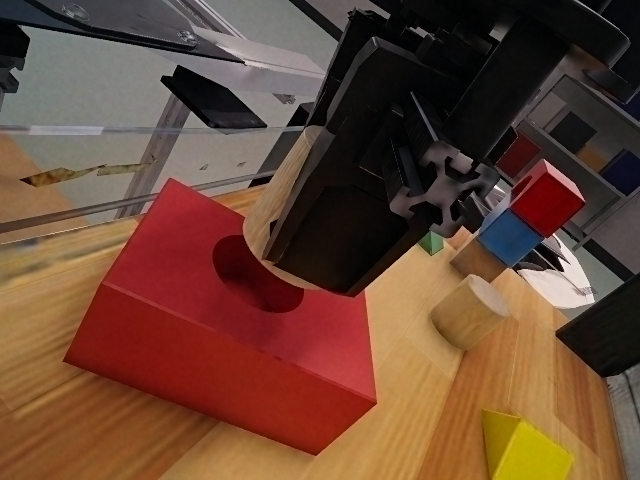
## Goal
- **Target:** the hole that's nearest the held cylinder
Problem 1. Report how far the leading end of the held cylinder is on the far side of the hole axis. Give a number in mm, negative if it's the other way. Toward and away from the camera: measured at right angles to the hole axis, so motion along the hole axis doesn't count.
-9.1
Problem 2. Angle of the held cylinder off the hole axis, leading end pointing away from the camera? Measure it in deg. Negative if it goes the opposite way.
-0.6
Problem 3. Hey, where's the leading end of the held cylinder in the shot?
[289, 249]
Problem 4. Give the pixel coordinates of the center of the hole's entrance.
[260, 271]
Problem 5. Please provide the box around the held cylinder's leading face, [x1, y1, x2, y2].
[241, 212, 333, 290]
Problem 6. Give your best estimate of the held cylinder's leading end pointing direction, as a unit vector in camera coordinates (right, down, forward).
[-0.55, 0.69, 0.46]
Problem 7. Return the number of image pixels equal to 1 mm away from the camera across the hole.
2.0
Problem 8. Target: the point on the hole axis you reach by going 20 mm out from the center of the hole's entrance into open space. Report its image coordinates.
[294, 224]
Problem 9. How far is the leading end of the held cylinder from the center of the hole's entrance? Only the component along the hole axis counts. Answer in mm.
18.0 mm
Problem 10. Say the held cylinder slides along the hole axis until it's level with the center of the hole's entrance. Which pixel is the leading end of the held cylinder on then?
[257, 292]
